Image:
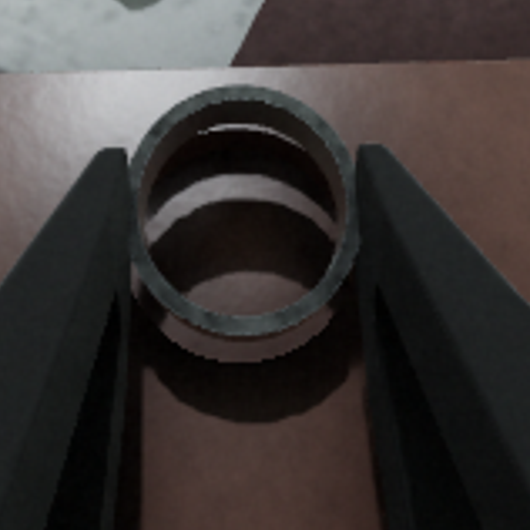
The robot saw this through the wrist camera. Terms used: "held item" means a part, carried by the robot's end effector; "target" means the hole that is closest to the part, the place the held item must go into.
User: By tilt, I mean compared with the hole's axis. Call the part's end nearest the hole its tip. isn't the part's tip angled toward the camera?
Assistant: no
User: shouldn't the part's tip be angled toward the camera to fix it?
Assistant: yes
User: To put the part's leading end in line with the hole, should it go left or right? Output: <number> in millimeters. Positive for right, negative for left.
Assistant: 0
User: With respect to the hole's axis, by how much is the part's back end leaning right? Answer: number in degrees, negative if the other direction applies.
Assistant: 0
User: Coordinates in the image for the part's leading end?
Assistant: (241, 219)
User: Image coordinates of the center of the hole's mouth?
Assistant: (238, 236)
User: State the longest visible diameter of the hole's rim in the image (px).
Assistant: 236
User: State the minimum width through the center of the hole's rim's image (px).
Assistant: 231
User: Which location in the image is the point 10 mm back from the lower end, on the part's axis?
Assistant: (241, 203)
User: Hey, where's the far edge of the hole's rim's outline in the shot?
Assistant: (245, 128)
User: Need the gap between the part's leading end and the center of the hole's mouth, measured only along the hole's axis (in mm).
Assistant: 3
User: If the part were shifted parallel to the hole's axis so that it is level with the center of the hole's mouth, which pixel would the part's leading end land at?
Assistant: (240, 228)
